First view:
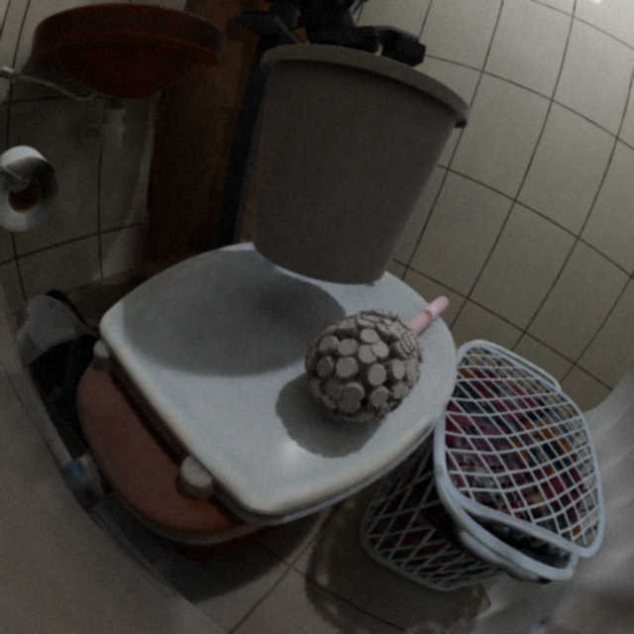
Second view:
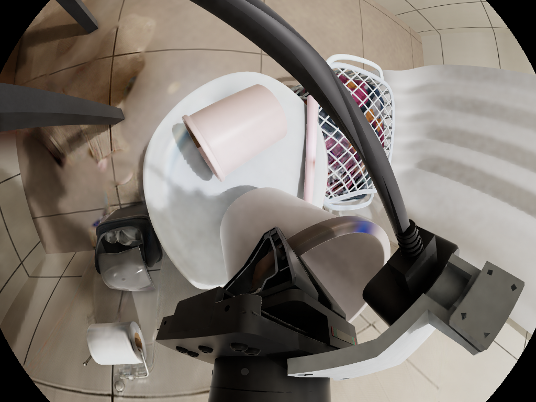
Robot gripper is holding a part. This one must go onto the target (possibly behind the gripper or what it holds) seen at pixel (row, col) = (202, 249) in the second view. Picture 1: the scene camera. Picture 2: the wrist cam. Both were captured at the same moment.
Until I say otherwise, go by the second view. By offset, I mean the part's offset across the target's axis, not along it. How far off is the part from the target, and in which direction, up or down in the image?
20.1 mm down

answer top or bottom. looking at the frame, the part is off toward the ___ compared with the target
bottom

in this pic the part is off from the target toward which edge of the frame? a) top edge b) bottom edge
b
